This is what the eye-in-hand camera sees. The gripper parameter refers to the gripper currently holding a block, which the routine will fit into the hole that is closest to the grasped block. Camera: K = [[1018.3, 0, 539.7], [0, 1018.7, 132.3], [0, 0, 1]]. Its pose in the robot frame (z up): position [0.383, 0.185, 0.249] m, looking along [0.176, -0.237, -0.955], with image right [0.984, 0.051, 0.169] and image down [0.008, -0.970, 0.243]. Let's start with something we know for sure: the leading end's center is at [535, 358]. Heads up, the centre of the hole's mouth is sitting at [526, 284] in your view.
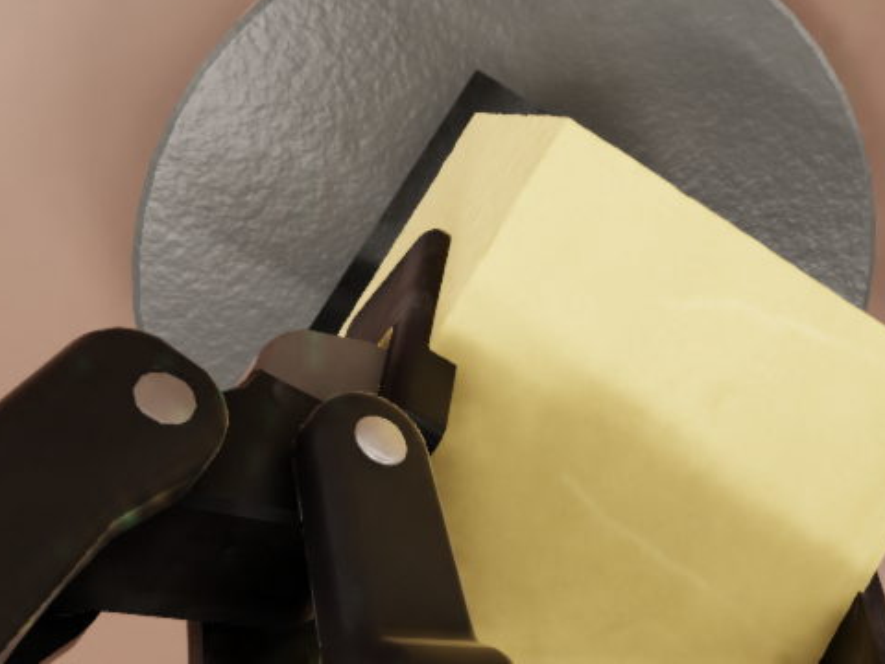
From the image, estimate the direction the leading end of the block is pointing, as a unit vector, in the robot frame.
[-0.06, -0.22, -0.97]

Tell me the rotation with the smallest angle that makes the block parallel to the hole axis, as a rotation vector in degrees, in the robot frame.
[13, -4, 0]

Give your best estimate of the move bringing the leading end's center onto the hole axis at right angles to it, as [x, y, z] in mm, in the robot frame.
[3.4, 0.6, 0.0]

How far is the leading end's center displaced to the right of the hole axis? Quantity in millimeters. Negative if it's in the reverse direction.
-3.4

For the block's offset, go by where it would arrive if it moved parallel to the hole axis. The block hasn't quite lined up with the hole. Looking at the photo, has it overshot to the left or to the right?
It has overshot to the left.

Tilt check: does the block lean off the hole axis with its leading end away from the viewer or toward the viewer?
away

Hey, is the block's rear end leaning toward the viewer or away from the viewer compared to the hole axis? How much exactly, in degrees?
toward, 10°

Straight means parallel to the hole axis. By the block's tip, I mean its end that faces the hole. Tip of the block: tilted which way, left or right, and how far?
8° to the left

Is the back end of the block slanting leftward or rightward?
It slants rightward.

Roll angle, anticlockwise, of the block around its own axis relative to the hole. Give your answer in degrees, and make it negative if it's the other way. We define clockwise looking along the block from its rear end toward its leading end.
-1

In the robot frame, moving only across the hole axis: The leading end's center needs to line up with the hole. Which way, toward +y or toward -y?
+y

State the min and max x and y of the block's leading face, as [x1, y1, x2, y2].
[278, 111, 764, 595]

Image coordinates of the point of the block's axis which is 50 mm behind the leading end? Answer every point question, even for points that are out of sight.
[630, 456]

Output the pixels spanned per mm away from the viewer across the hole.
4.6

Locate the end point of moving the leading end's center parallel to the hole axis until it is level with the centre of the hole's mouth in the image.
[509, 287]
